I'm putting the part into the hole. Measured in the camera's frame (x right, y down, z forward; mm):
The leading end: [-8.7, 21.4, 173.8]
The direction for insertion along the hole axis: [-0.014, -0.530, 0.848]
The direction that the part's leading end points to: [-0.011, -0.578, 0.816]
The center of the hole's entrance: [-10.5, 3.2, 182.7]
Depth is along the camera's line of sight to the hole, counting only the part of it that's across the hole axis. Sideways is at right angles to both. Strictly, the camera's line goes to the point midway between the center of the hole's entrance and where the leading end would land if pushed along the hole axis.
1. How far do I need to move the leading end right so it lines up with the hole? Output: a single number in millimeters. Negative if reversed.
-2
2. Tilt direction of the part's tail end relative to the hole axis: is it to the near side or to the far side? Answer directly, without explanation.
Far side
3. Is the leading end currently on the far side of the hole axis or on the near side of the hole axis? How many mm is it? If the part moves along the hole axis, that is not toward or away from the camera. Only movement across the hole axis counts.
Far side, 11 mm
